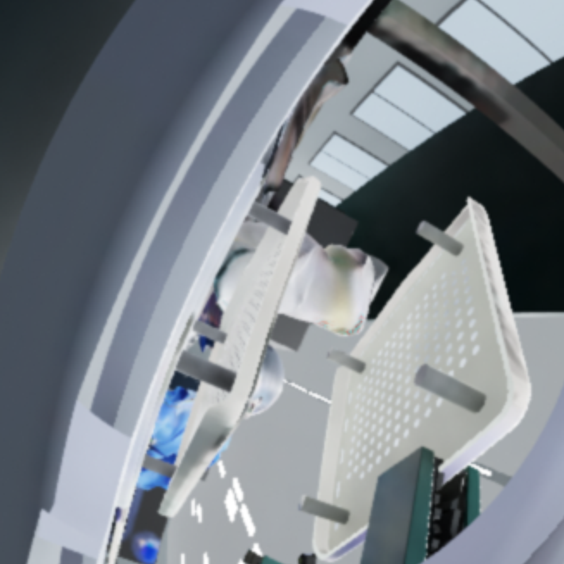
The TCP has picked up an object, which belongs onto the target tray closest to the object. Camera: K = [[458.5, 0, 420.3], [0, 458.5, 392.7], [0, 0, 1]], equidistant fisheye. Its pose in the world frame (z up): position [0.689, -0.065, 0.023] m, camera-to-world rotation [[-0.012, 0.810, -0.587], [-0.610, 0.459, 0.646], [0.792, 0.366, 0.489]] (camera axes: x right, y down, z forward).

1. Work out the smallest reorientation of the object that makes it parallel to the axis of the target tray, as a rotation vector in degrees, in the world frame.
[-4, -3, 0]

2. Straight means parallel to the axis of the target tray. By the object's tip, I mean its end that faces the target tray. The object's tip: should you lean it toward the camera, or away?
toward

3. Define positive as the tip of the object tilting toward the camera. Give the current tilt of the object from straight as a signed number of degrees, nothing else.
-5

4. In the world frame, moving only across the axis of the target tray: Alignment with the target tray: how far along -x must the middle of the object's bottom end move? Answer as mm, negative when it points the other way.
8.1

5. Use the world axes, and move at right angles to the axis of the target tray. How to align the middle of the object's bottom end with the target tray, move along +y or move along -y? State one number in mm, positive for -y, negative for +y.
-36.3

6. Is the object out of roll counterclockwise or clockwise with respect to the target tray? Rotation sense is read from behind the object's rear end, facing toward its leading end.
Clockwise

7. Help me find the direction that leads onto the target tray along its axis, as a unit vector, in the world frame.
[0.00, 0.00, -1.00]

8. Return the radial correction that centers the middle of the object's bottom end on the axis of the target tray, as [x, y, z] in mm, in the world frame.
[-8.1, 36.3, 0.0]

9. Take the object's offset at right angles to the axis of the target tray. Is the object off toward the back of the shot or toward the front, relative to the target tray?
Toward the front

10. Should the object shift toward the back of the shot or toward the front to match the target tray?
Toward the back

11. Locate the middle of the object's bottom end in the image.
[360, 360]

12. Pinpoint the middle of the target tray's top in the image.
[236, 353]

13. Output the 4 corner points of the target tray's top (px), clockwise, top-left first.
[329, 173], [255, 406], [172, 521], [229, 331]

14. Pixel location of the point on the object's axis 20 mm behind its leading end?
[405, 381]

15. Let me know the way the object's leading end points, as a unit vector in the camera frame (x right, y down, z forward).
[-0.83, -0.38, -0.41]

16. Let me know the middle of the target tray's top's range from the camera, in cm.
19.4 cm

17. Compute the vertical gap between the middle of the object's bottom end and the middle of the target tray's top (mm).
39.2 mm

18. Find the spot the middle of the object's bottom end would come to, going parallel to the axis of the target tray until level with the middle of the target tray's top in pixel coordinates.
[264, 315]

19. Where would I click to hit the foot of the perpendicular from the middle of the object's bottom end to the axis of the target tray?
[318, 388]
